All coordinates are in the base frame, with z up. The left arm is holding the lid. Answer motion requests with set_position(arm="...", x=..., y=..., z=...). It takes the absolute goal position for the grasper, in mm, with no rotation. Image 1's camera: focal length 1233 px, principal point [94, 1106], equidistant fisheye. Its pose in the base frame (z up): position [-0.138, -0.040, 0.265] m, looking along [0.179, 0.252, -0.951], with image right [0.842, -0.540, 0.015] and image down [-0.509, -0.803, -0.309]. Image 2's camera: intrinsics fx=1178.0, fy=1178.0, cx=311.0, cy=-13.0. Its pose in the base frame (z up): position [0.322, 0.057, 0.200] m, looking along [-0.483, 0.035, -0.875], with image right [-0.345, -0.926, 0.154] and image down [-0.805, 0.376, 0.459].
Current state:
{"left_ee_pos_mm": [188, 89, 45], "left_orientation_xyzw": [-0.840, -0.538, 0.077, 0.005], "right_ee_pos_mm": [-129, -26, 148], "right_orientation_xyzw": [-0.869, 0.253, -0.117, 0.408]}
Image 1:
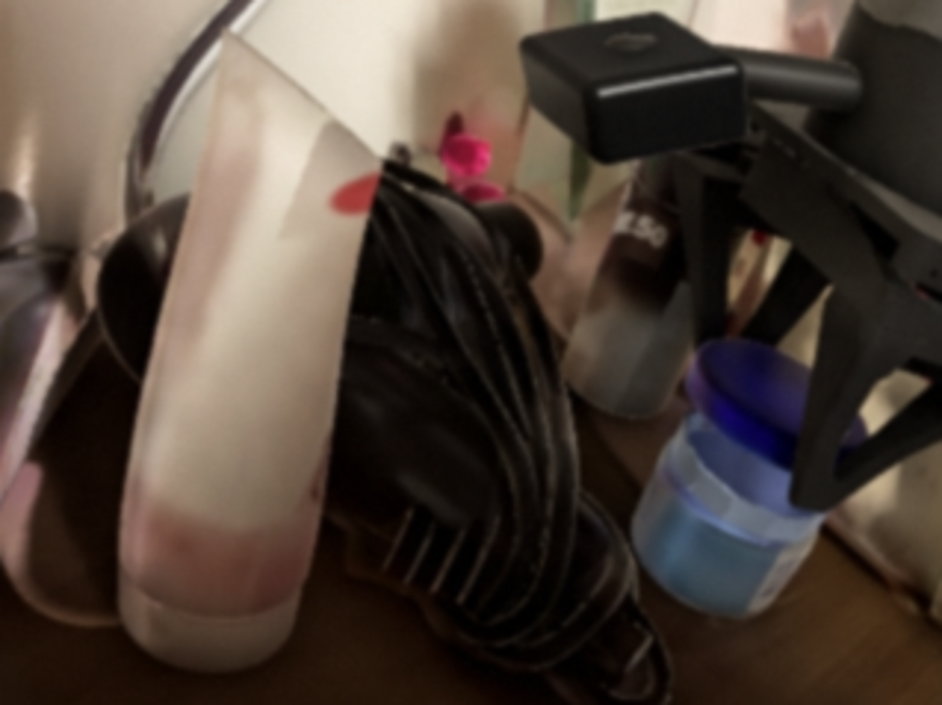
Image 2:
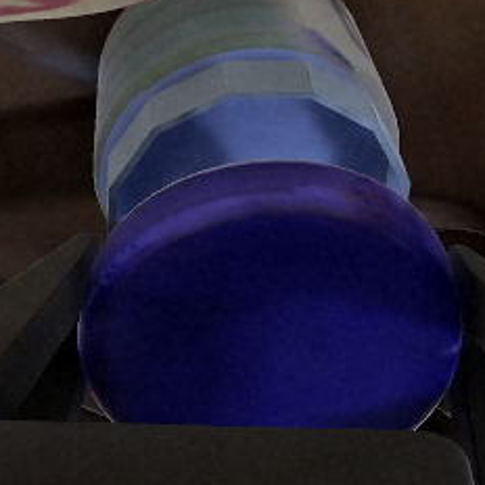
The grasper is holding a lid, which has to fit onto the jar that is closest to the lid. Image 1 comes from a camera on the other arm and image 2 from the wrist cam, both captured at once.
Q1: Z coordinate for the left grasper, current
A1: 45 mm
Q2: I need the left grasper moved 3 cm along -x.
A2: set_position(arm="left", x=158, y=89, z=45)
